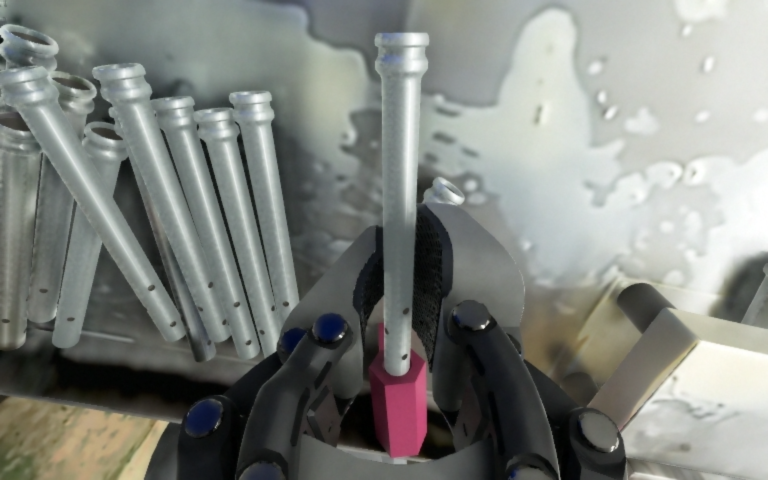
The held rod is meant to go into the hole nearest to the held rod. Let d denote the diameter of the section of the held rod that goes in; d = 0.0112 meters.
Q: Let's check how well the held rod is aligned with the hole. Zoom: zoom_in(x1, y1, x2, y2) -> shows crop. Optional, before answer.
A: zoom_in(350, 290, 470, 410)
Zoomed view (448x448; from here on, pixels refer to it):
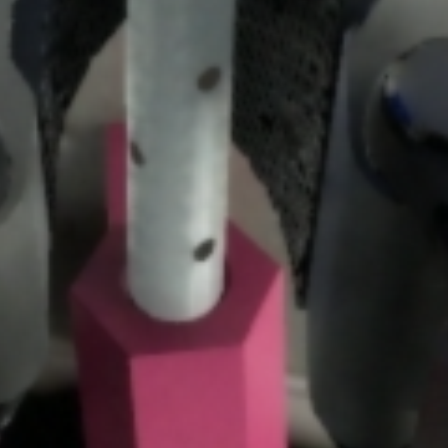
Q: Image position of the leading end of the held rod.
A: [175, 285]
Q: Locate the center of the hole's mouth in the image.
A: [175, 277]
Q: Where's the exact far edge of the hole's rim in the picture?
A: [173, 237]
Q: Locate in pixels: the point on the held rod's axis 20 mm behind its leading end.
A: [177, 158]
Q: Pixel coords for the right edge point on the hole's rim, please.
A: [230, 274]
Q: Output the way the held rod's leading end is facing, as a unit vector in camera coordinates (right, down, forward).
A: [0.01, 0.87, 0.49]
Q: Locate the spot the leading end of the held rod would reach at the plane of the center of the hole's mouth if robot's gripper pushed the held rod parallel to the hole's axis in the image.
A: [175, 290]
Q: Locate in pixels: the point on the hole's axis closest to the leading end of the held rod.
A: [175, 273]
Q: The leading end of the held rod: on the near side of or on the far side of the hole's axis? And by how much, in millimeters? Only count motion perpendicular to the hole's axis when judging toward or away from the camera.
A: 1.9 mm to the near side
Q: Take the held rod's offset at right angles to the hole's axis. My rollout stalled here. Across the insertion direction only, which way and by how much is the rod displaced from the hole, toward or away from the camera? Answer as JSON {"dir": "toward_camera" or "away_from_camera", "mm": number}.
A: {"dir": "toward_camera", "mm": 1.9}
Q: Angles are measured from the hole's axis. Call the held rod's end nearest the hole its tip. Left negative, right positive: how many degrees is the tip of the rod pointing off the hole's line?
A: -3°
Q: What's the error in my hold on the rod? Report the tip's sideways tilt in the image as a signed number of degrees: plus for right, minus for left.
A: -3°
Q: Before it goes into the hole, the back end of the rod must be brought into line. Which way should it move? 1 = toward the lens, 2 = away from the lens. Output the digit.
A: 2
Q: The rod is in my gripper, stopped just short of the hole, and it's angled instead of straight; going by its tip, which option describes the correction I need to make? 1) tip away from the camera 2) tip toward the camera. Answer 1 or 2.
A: 2
